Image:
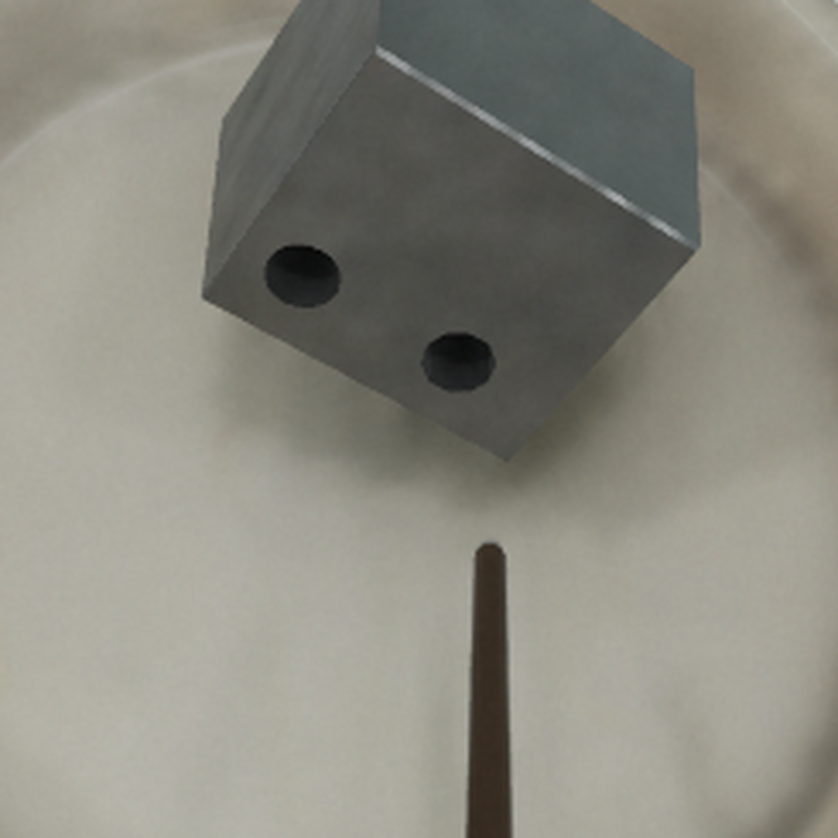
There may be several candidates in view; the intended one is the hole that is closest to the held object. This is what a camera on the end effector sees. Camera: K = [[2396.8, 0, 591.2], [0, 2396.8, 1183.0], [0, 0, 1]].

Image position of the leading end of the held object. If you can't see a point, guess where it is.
(490, 549)

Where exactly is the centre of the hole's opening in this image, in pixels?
(458, 362)

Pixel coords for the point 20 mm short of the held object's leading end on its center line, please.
(489, 656)

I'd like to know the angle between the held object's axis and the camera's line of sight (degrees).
37

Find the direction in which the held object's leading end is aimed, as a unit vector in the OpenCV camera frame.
[-0.02, -0.79, 0.61]

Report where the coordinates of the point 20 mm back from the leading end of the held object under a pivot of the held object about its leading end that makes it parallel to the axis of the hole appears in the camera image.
(487, 672)

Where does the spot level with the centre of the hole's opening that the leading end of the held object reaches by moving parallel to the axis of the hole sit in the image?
(494, 366)

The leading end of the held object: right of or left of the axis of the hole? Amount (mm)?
5 mm right

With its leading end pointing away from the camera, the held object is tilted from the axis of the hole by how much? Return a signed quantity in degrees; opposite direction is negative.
+8

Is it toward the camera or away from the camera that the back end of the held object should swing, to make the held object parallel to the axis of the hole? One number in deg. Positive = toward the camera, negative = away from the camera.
-8

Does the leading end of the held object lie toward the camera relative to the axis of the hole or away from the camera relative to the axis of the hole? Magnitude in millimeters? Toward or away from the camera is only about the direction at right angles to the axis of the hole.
0 mm

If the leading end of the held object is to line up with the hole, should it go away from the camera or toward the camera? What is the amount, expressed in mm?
0 mm

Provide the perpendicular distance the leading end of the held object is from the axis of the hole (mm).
5
